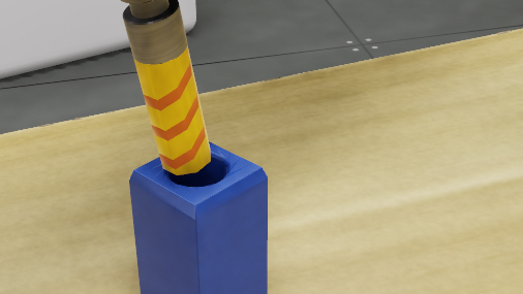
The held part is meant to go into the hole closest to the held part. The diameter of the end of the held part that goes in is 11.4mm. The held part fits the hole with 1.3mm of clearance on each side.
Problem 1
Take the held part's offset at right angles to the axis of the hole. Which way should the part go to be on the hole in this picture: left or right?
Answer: right
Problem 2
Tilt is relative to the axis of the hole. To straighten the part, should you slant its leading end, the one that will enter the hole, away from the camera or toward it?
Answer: toward
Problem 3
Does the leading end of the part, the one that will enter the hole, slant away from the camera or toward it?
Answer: away
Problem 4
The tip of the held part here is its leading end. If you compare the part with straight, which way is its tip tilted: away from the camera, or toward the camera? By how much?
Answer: Away from the camera, 7 degrees
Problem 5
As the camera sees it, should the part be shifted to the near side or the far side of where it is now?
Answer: the far side
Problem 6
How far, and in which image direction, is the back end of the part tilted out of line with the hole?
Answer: 8° to the left
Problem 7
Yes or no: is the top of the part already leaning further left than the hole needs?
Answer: yes
